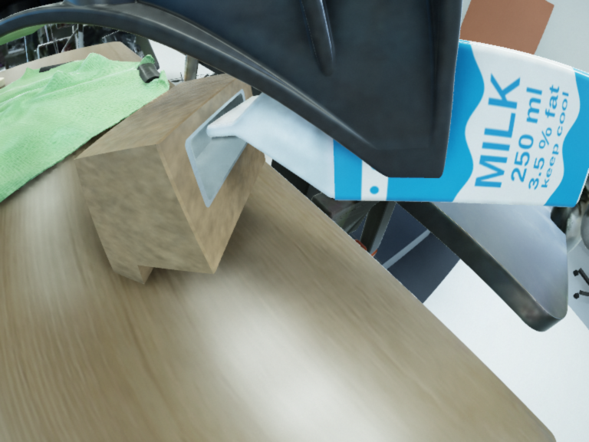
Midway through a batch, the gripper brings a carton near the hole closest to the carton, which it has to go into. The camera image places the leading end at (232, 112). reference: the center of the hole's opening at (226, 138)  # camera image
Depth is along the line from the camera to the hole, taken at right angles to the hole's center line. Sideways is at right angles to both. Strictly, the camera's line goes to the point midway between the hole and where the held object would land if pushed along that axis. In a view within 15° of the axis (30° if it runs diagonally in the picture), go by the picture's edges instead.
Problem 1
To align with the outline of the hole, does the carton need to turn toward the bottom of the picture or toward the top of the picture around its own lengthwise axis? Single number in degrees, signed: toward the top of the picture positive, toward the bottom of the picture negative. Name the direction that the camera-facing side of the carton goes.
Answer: -6.7
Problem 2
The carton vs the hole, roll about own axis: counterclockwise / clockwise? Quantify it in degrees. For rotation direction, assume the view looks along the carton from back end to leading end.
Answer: 6.7 degrees clockwise
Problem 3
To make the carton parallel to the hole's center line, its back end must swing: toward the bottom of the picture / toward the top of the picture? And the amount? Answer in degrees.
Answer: 0.3 degrees up
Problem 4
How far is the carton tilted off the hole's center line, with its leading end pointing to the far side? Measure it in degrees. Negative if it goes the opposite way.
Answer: -1.1
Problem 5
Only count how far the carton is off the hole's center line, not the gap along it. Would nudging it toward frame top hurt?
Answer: Yes
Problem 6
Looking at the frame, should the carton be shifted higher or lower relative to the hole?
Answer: Lower
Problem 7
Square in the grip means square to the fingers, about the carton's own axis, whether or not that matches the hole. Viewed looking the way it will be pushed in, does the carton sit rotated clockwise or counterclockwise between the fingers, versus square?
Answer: clockwise
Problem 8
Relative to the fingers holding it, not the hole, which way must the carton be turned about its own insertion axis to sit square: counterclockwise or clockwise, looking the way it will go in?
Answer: Counterclockwise
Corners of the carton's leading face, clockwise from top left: (204, 126), (249, 95), (251, 104), (206, 138)
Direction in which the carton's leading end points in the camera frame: [-0.98, -0.01, 0.18]
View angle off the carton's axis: 67.9 degrees
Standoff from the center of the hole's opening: 2 mm
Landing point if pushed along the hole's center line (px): (227, 113)
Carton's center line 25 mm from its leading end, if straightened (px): (316, 106)
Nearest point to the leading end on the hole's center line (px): (231, 138)
